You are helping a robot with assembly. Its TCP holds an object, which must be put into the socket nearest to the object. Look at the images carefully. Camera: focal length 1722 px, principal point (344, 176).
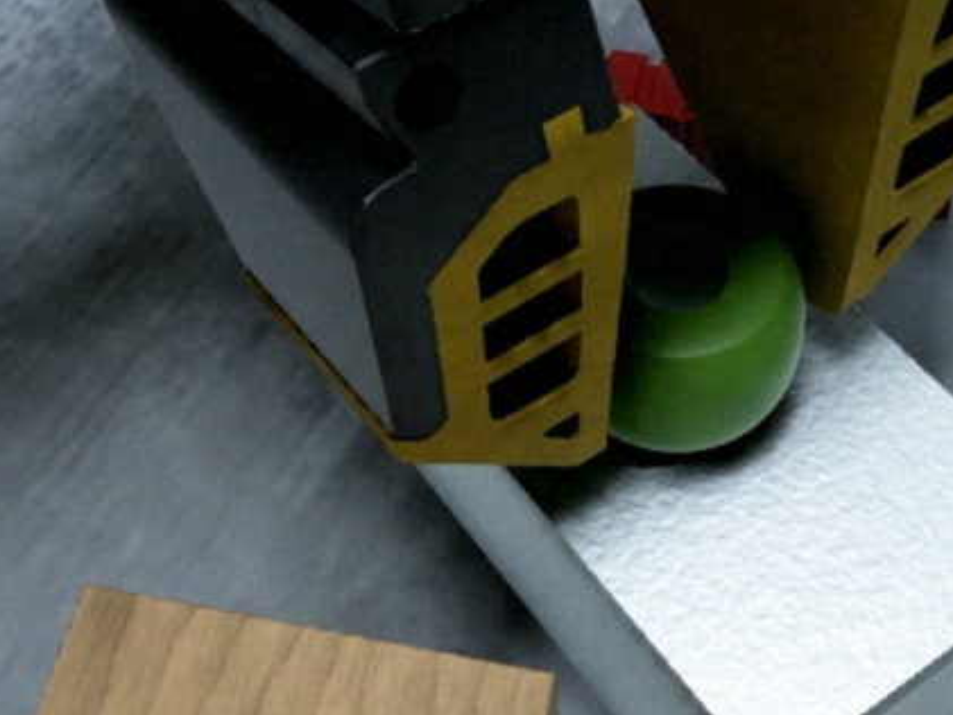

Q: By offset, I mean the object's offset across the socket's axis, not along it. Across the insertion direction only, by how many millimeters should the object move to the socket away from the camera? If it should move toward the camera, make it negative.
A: +4 mm

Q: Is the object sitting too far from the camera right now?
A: No

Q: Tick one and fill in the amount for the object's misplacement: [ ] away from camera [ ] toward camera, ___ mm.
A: Toward camera, 4 mm

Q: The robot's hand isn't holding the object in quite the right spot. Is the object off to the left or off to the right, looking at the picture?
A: It's off to the right.
